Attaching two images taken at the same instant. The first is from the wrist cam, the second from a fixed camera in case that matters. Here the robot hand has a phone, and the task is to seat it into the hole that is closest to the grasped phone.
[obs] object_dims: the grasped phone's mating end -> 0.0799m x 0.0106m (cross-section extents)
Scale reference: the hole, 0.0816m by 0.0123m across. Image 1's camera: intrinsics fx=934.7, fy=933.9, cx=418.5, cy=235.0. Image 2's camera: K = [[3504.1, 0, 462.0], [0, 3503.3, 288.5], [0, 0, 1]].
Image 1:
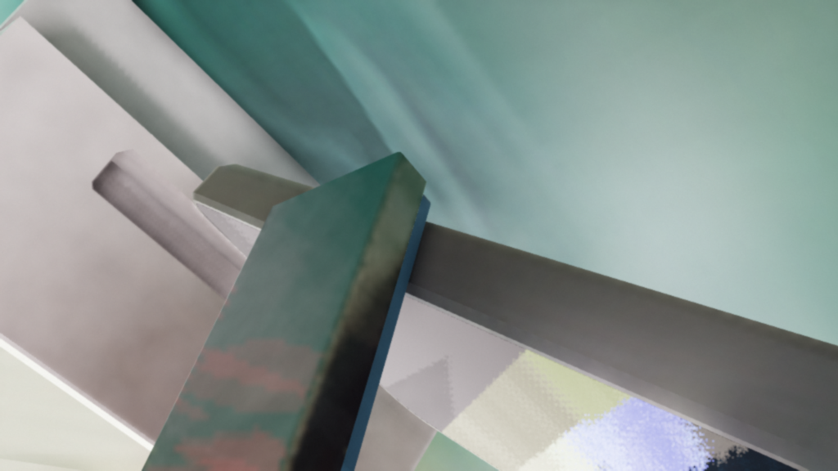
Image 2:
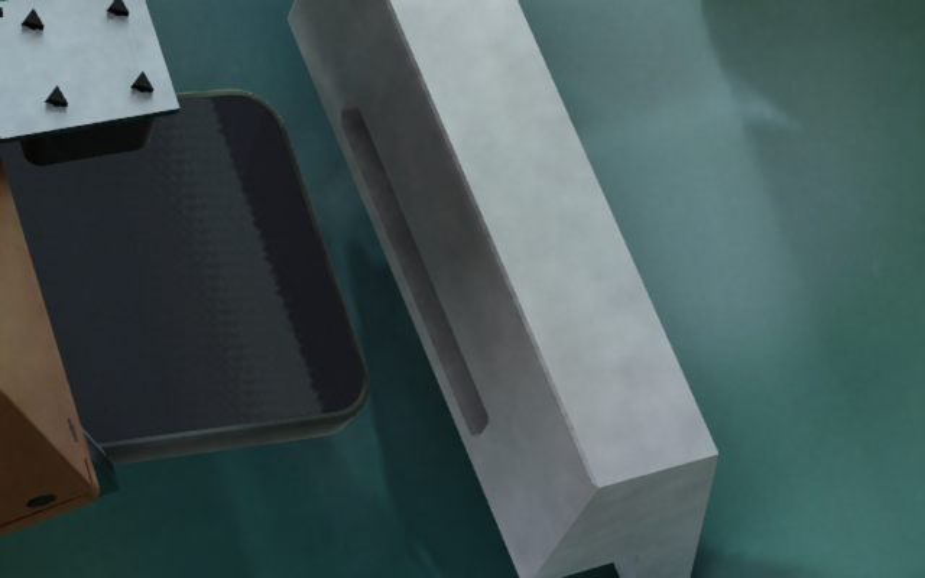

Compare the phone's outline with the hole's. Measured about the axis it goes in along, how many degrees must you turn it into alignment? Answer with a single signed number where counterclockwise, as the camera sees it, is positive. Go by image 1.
+2 degrees
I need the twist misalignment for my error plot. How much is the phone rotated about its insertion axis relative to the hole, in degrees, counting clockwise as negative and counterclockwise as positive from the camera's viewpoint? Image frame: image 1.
-2°
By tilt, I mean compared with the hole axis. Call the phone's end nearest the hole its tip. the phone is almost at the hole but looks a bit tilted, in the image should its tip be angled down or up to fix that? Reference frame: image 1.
its tip should be angled down.
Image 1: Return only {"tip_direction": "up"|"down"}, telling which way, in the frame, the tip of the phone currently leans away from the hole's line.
{"tip_direction": "up"}
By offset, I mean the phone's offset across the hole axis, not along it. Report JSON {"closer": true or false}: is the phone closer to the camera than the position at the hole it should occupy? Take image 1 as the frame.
{"closer": false}
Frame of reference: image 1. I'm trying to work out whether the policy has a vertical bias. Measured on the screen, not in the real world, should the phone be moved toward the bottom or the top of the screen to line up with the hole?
Top
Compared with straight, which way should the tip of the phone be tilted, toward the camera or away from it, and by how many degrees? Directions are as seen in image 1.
Toward the camera, 3°
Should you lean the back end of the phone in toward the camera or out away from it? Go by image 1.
away
